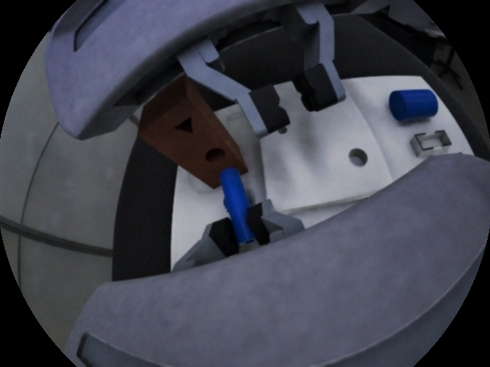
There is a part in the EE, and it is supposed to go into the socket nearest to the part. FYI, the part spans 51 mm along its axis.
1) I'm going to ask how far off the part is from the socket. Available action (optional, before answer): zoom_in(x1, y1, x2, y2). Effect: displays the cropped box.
zoom_in(170, 140, 310, 280)
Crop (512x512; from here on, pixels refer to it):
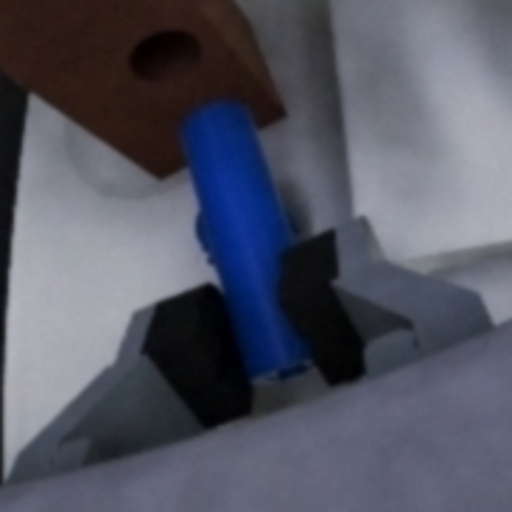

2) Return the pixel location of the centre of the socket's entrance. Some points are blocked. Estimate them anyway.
[166, 57]

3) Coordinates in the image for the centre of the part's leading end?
[215, 122]

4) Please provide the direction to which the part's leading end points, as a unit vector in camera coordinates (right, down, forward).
[-0.29, -0.84, 0.46]

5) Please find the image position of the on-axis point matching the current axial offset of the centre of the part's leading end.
[187, 131]

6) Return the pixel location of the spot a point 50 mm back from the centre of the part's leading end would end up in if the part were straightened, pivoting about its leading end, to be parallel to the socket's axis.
[297, 368]

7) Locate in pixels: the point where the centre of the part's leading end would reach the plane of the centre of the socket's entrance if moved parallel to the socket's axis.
[191, 48]

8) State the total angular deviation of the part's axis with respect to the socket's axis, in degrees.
2°

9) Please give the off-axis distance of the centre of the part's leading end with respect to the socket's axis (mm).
5.7 mm
